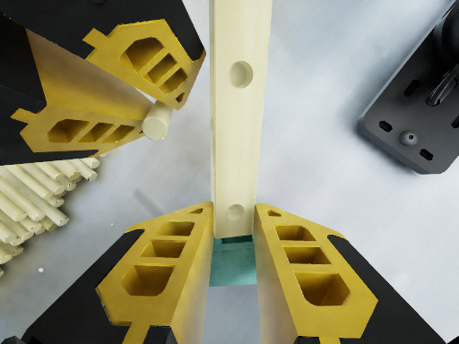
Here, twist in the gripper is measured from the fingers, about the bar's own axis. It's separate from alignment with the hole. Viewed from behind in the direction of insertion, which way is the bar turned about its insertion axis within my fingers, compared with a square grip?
Anticlockwise
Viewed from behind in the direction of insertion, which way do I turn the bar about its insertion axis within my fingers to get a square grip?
Clockwise
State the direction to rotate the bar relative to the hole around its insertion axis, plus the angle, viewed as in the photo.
clockwise, 13°
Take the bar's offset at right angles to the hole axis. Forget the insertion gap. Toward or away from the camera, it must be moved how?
Away from the camera
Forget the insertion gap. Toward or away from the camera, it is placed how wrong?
Too much toward the camera
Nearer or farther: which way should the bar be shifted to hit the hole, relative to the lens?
Farther
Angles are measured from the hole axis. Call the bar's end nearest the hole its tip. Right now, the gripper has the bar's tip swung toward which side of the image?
Left
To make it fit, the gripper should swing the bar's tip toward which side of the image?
Right
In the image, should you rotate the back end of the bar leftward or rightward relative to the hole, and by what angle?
Leftward, 9°
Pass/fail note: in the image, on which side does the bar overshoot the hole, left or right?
Left
